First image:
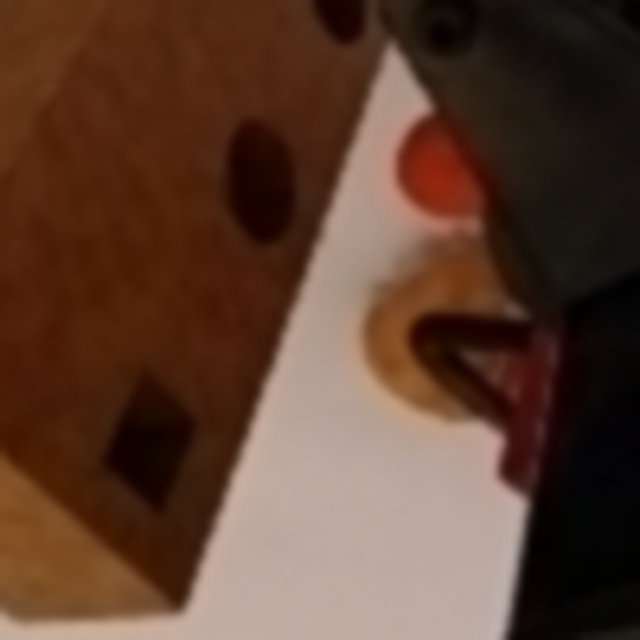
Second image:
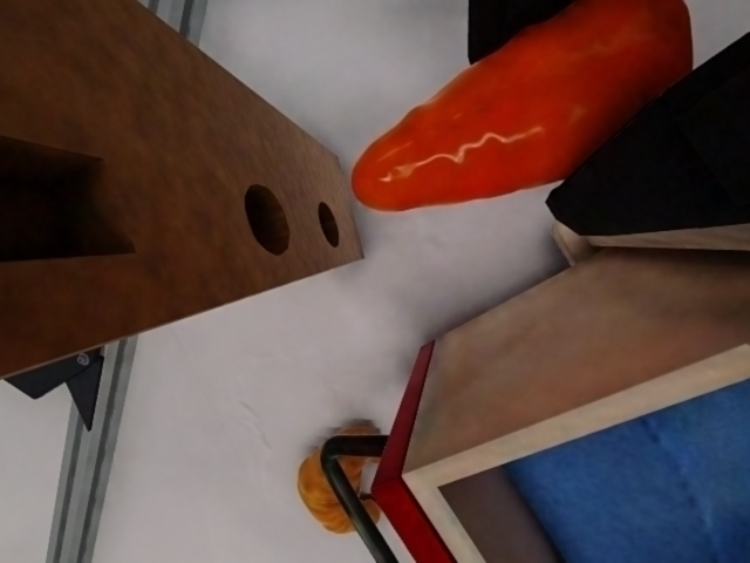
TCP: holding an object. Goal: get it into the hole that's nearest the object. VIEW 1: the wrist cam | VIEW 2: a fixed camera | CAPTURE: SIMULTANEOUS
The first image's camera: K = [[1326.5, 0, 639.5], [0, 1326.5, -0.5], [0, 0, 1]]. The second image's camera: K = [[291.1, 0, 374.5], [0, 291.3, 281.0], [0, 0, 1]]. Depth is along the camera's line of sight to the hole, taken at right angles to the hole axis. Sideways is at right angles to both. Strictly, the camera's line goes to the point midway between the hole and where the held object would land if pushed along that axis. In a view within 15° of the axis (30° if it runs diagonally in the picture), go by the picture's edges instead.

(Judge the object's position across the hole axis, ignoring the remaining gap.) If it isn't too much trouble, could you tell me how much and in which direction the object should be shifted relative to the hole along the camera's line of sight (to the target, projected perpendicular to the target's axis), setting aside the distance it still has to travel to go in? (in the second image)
4.1 mm away from the camera

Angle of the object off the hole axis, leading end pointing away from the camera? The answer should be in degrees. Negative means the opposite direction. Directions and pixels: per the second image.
-8

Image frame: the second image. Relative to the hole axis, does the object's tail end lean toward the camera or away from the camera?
Away

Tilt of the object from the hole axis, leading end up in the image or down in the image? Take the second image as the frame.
Down
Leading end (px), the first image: x=402, y=181
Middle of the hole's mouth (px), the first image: x=261, y=180
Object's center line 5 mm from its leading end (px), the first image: x=432, y=171
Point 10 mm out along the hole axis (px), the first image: x=319, y=171
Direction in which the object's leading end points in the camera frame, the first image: [-0.91, 0.33, 0.27]
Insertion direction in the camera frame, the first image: [-0.94, 0.18, 0.29]
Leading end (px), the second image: x=353, y=192
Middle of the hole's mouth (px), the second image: x=269, y=219
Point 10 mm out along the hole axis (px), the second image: x=303, y=208
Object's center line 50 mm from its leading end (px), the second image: x=579, y=96
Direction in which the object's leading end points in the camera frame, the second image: [-0.93, 0.35, 0.14]
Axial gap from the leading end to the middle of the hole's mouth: 24.7 mm
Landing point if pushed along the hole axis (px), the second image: x=261, y=221
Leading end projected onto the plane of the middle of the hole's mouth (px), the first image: x=255, y=204
